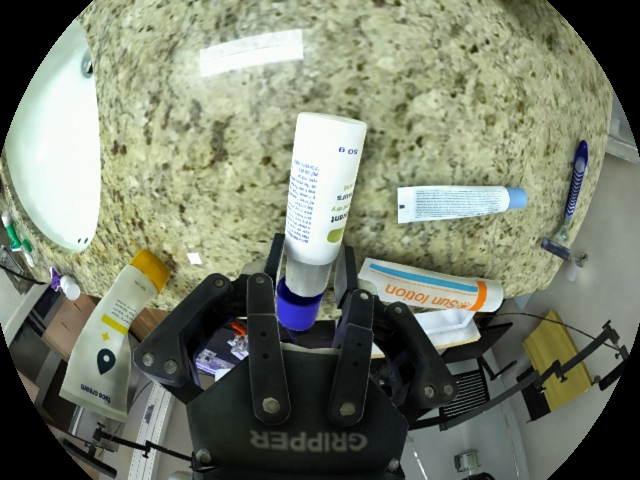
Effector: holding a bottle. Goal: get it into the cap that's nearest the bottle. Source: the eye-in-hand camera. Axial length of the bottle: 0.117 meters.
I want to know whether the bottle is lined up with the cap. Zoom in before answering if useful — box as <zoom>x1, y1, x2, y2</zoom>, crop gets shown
<zoom>240, 90, 490, 340</zoom>
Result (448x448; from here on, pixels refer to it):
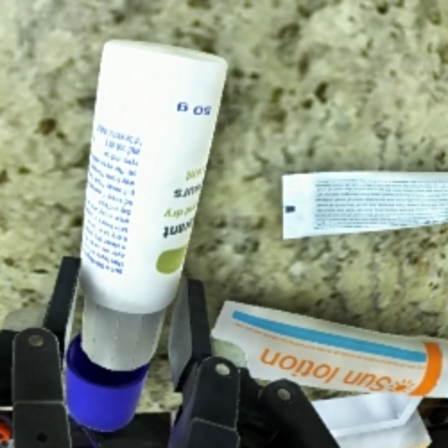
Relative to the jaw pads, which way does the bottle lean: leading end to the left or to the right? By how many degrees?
right, 4°
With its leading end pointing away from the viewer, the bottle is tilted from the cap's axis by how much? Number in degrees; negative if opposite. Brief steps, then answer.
Leading end at (118, 341)
50 mm back along its center line: (134, 243)
If it were straight, that would be at (136, 242)
The difference has a component of 1.7 px toward the viewer
At about 1.44 px/mm, that's 1.7 / 1.44 = 1.2 mm
Its back end leans asin(1.2 / 50) = 1° that way, so its leading end points away from the viewer
So: 1
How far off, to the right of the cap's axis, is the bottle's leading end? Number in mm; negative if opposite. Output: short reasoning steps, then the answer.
Leading end at (118, 341), cap at (108, 355)
Gap along the axis ≈ 7.2 mm
Pushed straight in, it lands at (116, 353)
Its miss has a component of 7.5 px to the right
Scale that way ≈ 2.29 px/mm
Offset = 7.5 / 2.29 = 3.3 mm
So: 3.3
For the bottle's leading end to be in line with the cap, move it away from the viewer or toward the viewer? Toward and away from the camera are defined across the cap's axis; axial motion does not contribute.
toward
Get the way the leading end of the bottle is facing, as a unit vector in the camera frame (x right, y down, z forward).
[-0.15, 0.80, 0.58]
